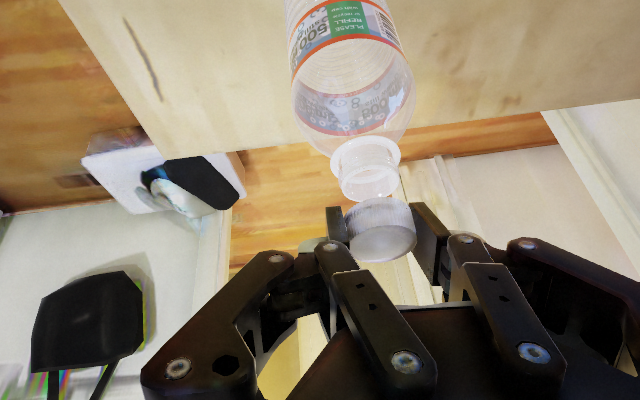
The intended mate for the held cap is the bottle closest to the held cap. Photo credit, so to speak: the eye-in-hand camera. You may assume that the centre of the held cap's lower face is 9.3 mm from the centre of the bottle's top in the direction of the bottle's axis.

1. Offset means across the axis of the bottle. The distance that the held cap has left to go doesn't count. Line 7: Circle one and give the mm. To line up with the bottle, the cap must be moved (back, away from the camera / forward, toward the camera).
Forward, toward the camera, 12.0 mm

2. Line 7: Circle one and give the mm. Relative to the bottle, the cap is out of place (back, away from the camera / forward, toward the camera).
Back, away from the camera, 12.0 mm

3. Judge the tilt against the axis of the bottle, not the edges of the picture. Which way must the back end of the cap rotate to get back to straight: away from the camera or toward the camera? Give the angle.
Away from the camera, 5°

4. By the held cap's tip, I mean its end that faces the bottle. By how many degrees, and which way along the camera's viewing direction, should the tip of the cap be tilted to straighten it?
5° toward the camera

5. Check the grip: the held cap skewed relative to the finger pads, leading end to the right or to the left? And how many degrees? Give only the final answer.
Left, 1°
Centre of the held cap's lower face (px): [376, 218]
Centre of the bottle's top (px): [370, 185]
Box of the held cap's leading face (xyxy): [342, 196, 410, 237]
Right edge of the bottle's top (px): [399, 180]
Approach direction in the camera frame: [-0.08, -0.82, 0.57]
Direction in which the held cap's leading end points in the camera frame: [-0.07, -0.77, 0.64]
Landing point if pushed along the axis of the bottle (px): [373, 201]
